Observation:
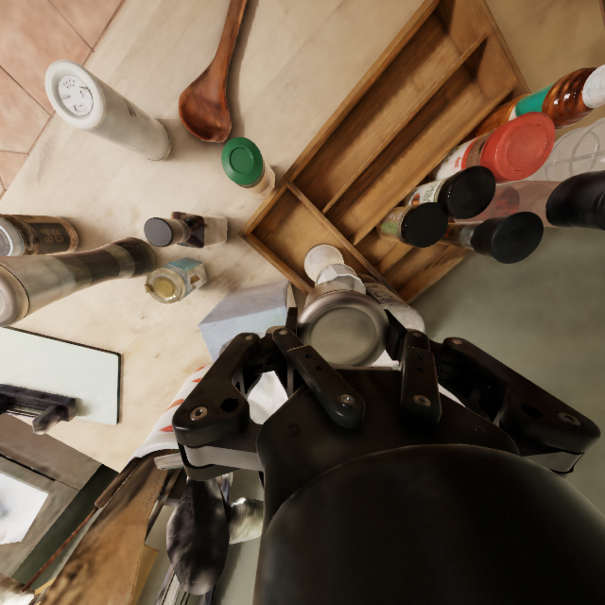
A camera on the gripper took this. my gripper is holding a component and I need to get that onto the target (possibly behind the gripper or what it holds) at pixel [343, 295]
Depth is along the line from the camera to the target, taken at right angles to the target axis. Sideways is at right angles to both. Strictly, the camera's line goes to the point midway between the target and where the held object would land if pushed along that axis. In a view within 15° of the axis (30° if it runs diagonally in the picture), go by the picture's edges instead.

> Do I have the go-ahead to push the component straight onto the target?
No. Move the component 14.4 mm right and 1.3 mm towards the camera. Then guide it straight on.
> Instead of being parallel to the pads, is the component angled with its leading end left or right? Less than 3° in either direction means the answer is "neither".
neither
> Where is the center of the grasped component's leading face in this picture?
[331, 305]
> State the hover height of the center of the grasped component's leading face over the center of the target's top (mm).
3.9
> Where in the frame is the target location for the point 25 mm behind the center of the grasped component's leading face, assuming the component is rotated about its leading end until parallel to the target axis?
[335, 316]
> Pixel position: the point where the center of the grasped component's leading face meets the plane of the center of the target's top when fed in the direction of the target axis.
[330, 303]
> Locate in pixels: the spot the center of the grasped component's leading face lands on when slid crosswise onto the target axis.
[344, 297]
